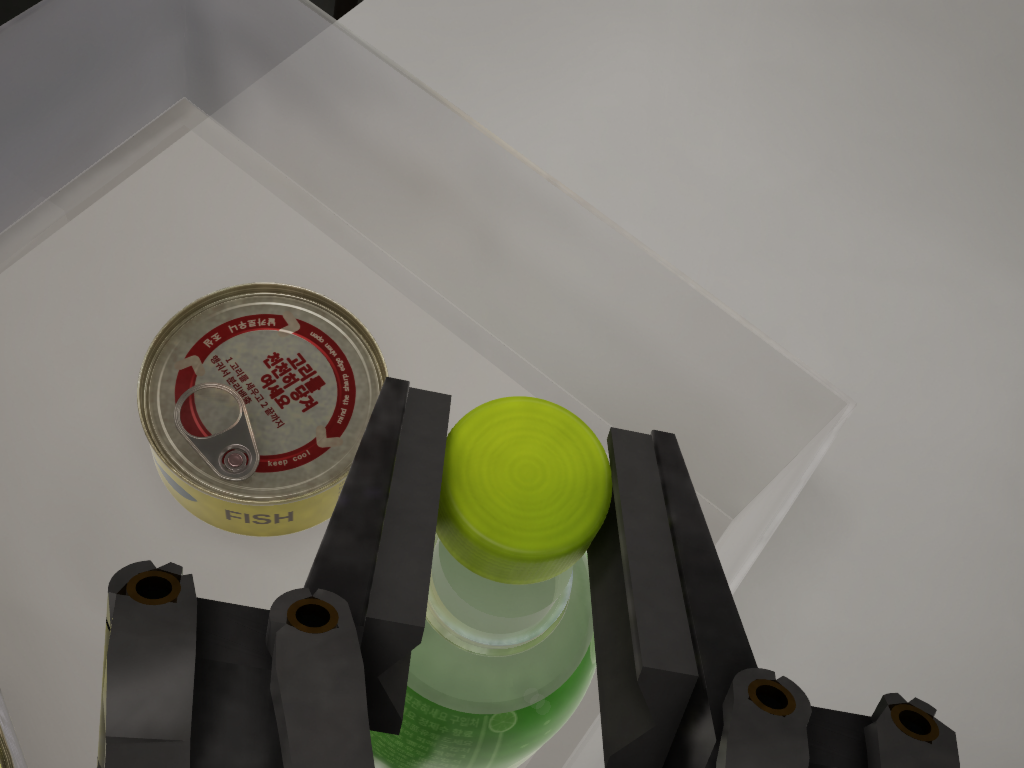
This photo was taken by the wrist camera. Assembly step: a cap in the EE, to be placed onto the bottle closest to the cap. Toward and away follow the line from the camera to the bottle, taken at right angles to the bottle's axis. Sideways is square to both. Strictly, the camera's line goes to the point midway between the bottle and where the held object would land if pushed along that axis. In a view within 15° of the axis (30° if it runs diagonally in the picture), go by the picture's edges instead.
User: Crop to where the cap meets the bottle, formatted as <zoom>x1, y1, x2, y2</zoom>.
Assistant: <zoom>290, 380, 660, 750</zoom>
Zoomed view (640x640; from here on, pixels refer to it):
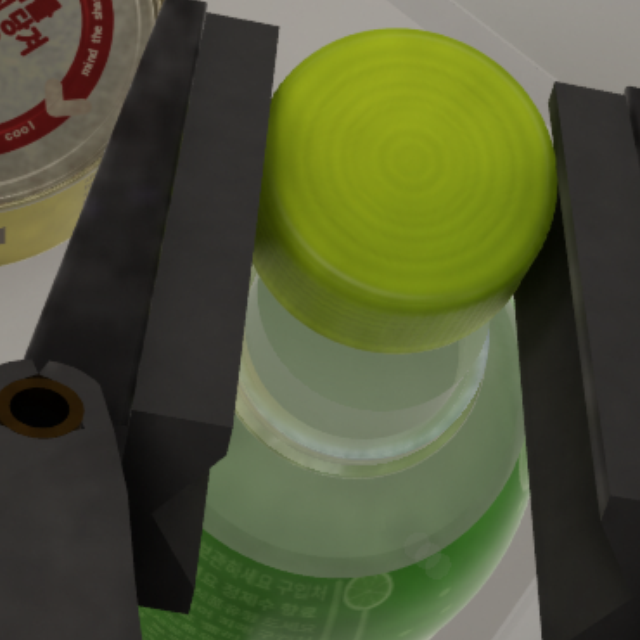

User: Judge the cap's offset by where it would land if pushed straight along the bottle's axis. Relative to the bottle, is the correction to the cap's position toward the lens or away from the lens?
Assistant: Toward the lens

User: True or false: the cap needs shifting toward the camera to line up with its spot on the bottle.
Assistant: True

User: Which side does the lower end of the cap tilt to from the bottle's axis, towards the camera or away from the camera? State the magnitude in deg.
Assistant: 0 degrees
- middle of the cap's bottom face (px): [388, 209]
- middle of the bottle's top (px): [375, 294]
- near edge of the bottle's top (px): [323, 398]
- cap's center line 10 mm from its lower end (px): [405, 172]
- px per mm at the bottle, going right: 9.3
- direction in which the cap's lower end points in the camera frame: [-0.17, 0.45, 0.88]

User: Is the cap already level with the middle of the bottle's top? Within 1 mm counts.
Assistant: no
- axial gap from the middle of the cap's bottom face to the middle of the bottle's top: 15 mm
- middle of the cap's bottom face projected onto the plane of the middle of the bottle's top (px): [363, 258]
